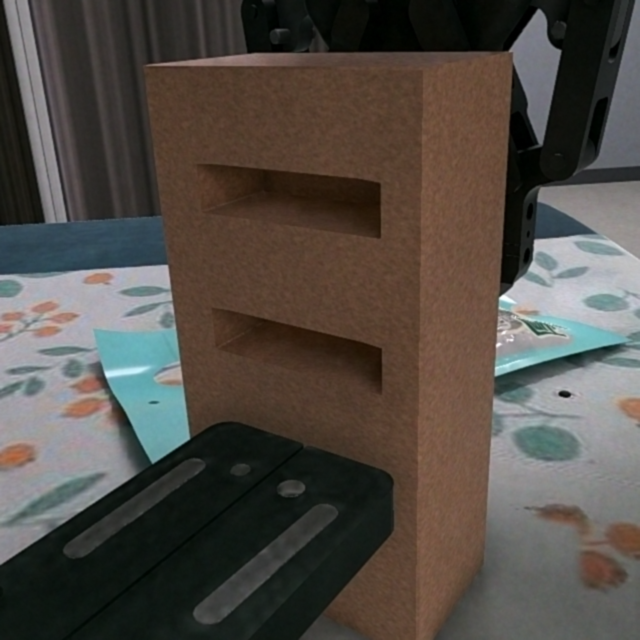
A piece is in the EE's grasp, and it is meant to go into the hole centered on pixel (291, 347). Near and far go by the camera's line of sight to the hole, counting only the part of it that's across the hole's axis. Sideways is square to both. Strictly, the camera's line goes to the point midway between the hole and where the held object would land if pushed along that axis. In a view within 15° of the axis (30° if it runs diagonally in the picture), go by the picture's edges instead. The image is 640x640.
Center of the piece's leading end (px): (307, 465)
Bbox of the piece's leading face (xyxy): [230, 419, 395, 517]
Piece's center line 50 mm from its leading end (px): (180, 572)
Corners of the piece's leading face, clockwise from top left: (230, 419), (394, 473), (395, 517), (234, 458)
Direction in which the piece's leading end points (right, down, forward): [0.57, -0.34, 0.75]

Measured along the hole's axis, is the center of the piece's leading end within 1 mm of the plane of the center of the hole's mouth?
No
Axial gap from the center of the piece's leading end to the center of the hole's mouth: 17 mm
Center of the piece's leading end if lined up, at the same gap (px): (254, 370)

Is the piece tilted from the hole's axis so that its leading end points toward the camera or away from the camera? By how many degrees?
Toward, 0.1°
